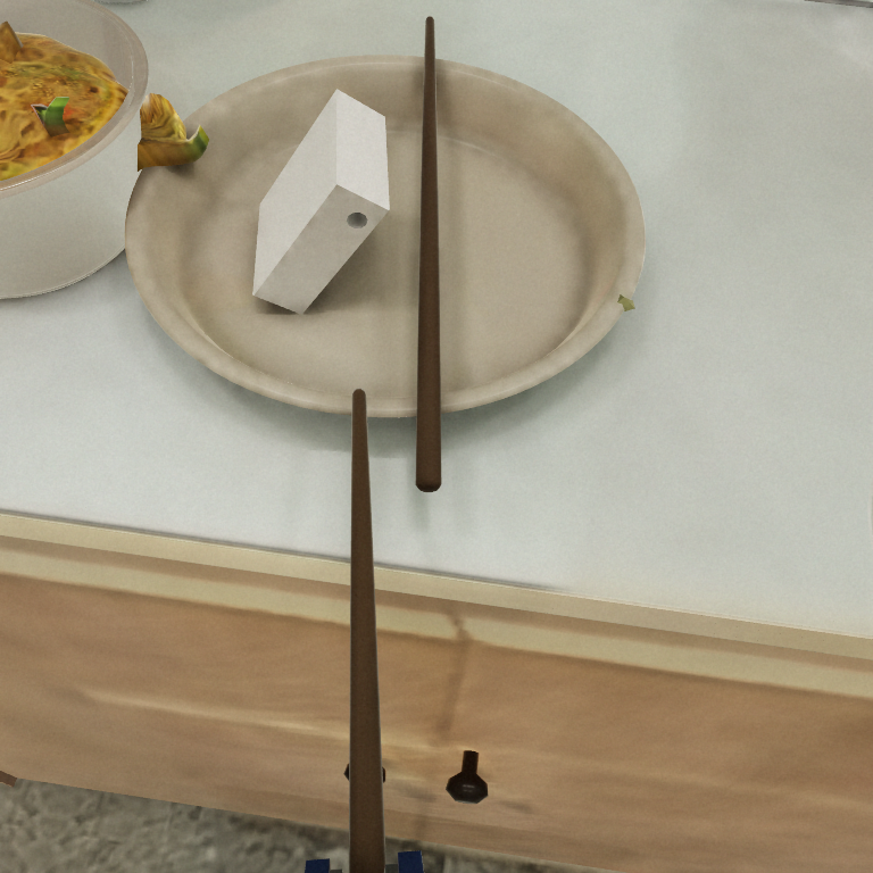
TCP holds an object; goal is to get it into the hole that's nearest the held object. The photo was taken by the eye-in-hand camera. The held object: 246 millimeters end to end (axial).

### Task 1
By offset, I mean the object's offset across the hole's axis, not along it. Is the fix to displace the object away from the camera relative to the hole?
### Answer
No
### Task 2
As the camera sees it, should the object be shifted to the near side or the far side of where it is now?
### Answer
the near side
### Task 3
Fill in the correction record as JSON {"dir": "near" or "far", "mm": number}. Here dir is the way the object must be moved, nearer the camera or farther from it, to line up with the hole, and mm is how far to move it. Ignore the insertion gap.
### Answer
{"dir": "near", "mm": 4.8}
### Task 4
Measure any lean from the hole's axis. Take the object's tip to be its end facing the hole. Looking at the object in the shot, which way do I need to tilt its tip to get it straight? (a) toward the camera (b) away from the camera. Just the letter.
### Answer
a
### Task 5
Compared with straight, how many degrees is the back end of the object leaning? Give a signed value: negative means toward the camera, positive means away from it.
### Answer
-12°
